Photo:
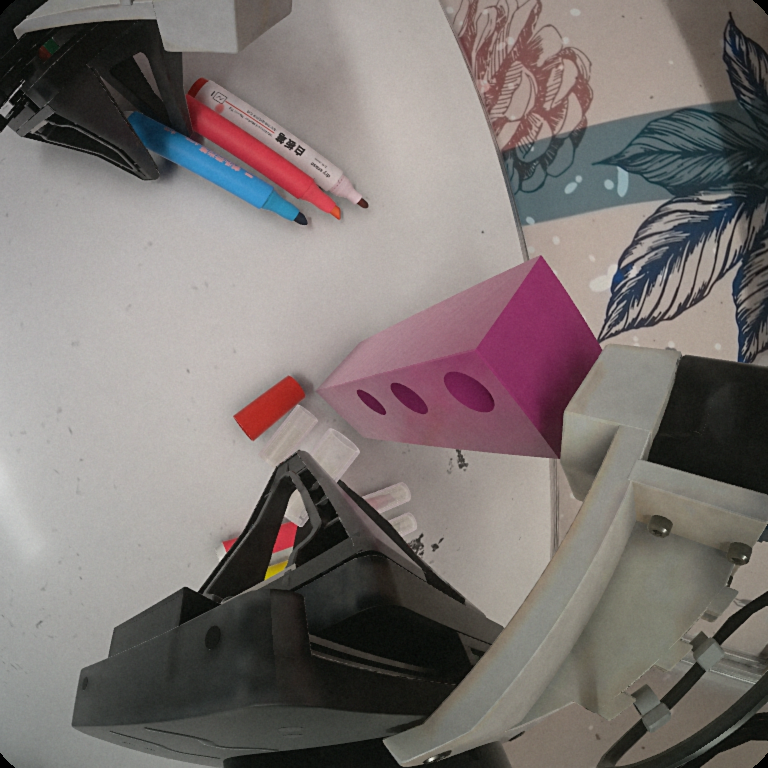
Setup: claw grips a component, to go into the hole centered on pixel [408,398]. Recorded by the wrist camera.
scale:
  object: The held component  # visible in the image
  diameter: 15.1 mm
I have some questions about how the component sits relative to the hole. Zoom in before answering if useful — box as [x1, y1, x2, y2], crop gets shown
[250, 370, 460, 580]
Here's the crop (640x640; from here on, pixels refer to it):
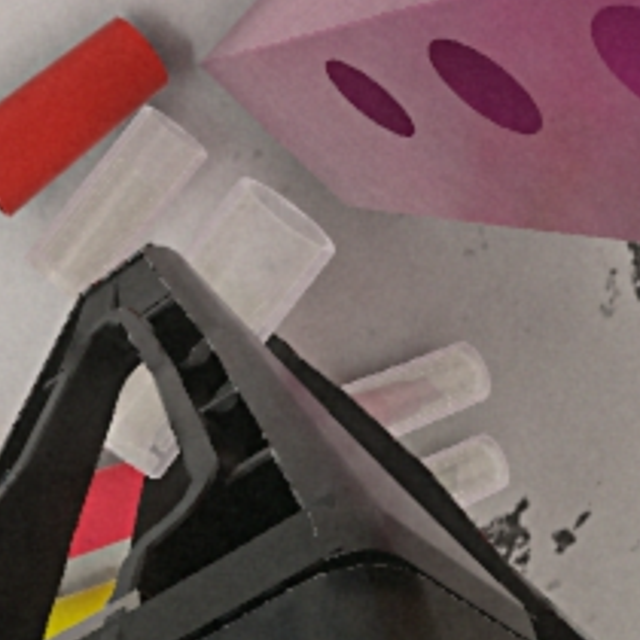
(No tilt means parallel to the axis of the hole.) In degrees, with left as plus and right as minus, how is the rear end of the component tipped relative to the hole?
-2°
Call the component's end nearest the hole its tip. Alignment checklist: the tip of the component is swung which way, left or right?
left
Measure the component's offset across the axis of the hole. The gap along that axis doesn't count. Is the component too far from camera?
Yes
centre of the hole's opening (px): (484, 87)
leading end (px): (287, 214)
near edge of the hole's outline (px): (503, 68)
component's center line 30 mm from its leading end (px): (140, 402)
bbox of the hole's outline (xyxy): [428, 38, 542, 134]
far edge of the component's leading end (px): (282, 223)
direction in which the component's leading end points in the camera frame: [0.58, -0.73, 0.36]
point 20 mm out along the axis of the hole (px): (379, 218)
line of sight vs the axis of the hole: 69 degrees
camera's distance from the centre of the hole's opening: 13.1 cm
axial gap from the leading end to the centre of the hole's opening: 23 mm
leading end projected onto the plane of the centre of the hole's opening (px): (399, 80)
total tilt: 2 degrees
